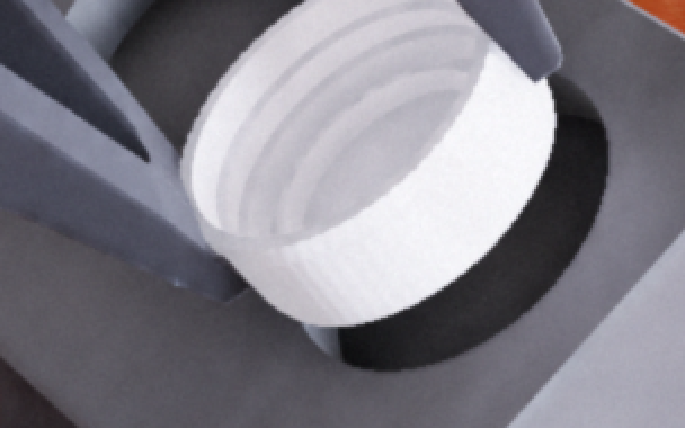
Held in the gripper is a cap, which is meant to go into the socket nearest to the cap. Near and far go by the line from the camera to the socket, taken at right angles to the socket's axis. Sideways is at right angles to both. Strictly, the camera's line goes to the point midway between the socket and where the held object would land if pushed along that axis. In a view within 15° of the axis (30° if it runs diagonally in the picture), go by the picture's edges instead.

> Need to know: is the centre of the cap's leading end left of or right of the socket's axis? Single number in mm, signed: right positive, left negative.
-1.1
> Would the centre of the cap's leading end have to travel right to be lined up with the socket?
yes
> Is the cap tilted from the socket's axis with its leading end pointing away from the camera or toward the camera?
toward
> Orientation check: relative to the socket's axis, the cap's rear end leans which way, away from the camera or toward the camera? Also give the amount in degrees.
5.9° away
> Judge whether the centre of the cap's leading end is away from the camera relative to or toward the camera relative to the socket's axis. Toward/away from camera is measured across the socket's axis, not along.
away
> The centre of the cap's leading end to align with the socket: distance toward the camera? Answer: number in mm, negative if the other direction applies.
2.4
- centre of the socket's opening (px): (447, 215)
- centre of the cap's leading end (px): (412, 194)
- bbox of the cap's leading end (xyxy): [268, 59, 561, 334]
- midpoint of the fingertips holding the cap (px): (377, 150)
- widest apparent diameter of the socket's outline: 368 px
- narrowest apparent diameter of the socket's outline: 240 px
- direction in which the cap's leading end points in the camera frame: [0.55, 0.61, 0.58]
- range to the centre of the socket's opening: 36.0 cm
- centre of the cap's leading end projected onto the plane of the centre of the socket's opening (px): (427, 210)
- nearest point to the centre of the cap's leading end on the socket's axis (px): (432, 198)
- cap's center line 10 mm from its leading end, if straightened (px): (356, 133)
